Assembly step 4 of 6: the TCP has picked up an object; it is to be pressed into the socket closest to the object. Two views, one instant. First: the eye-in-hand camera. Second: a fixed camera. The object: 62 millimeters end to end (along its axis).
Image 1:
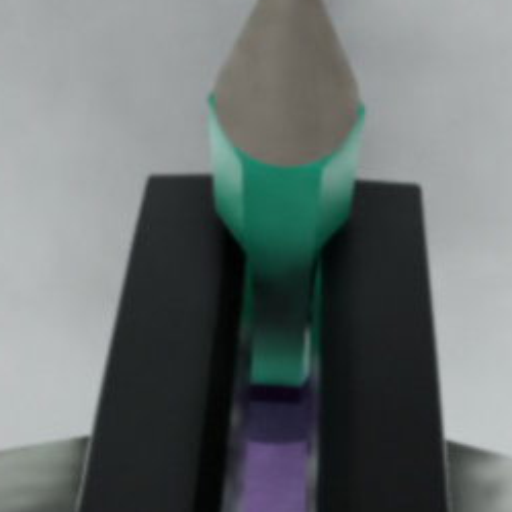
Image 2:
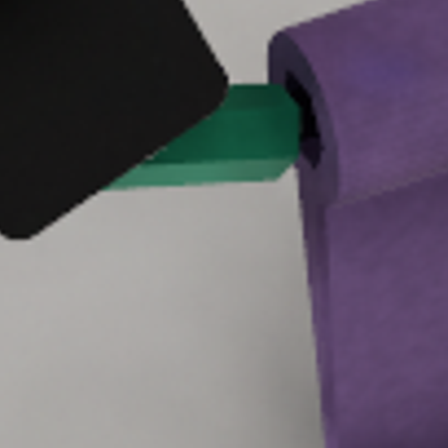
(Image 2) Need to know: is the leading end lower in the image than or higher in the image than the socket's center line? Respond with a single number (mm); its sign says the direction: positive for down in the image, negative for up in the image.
0.4
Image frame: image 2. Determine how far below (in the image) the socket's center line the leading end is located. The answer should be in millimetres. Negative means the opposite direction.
0.4
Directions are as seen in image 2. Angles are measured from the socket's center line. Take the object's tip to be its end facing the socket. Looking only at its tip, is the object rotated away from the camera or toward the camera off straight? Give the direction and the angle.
Away from the camera, 12°
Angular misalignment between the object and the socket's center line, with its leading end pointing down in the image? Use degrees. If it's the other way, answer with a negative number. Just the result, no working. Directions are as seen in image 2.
14
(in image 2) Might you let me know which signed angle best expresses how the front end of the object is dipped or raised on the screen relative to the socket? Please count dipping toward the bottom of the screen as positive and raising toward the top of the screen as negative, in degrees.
+14°
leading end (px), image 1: (277, 343)
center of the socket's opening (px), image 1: (274, 360)
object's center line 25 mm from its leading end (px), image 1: (281, 241)
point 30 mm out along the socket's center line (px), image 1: (291, 111)
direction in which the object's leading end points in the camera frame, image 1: [-0.08, 0.31, 0.95]
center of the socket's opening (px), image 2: (302, 120)
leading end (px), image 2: (282, 131)
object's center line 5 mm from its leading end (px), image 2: (229, 134)
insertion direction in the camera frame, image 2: [0.95, -0.32, -0.01]
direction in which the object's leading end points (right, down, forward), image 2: [0.98, -0.08, 0.21]
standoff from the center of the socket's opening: 1.8 mm
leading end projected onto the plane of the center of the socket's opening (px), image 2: (302, 124)
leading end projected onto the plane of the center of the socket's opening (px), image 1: (276, 355)
